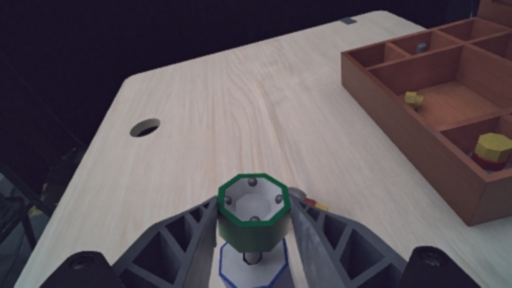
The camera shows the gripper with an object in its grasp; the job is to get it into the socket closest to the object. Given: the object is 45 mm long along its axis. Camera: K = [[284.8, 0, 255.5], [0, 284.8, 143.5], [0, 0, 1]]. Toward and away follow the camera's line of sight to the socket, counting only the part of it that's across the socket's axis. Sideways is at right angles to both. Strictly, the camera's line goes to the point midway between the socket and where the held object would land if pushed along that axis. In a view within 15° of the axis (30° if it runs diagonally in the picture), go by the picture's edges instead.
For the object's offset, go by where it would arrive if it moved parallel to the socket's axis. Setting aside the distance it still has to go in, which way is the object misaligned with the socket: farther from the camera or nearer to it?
Nearer

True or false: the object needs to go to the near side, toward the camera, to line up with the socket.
False

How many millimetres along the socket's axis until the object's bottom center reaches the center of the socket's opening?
1.3 mm

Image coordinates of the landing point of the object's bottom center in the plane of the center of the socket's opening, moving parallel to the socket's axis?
[252, 260]

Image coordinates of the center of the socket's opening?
[252, 255]

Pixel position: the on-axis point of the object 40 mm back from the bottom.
[253, 205]

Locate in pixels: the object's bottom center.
[252, 259]

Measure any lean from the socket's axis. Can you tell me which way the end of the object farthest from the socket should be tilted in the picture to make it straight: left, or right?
Left

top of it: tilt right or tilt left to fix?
left

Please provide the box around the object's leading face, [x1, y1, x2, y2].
[246, 253, 258, 265]

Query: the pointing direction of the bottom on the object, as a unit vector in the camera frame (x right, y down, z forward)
[-0.02, 0.81, 0.58]
